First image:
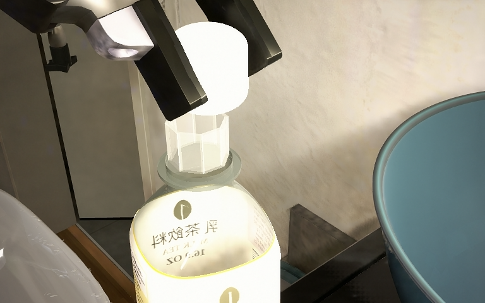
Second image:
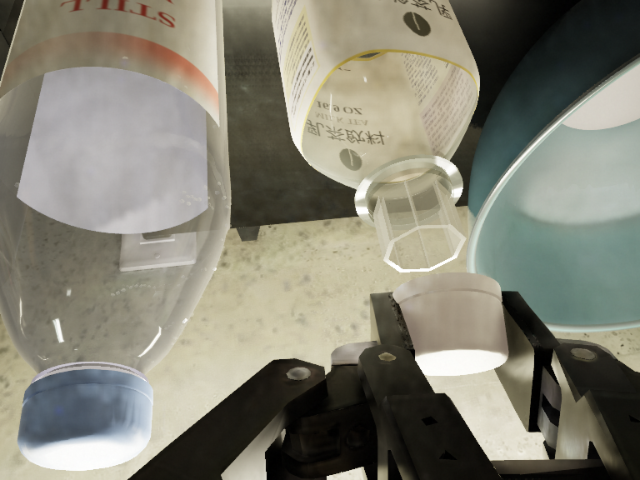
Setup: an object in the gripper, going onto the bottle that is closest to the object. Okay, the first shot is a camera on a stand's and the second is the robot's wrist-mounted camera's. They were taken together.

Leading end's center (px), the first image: [207, 89]
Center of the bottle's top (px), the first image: [196, 119]
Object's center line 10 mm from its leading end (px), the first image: [207, 66]
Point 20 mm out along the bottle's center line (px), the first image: [194, 70]
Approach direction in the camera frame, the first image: [0.00, 0.84, 0.55]
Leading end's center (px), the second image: [445, 292]
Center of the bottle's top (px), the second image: [424, 249]
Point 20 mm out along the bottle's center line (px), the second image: [442, 311]
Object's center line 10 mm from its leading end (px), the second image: [449, 327]
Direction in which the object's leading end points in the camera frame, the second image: [-0.01, -0.89, 0.45]
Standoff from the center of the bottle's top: 12.8 mm
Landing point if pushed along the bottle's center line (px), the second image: [434, 254]
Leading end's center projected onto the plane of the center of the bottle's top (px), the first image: [209, 119]
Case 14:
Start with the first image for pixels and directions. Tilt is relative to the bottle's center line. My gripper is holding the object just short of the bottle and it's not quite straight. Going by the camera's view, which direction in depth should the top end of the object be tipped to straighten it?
Away from the camera
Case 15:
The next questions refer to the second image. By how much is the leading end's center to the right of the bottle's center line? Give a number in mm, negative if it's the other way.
2.2
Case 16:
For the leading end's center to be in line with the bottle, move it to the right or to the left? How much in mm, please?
2.2 mm left
